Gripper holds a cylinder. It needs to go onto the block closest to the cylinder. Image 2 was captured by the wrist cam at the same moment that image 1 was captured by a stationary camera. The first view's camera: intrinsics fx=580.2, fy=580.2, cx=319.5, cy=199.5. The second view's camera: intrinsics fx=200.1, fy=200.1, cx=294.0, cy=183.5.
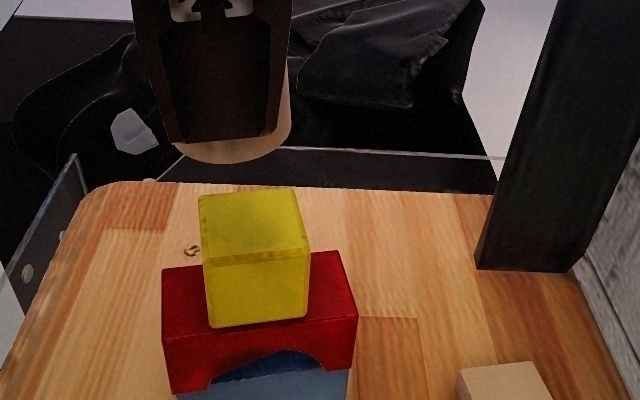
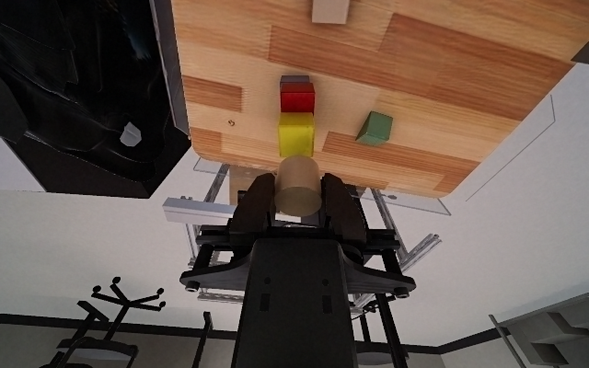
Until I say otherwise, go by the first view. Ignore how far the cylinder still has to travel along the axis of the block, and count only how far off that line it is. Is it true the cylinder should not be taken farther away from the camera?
No

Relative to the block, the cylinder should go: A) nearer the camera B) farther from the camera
B

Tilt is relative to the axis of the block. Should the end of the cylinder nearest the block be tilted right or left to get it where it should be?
left

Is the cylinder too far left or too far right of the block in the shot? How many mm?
Left, 3.8 mm
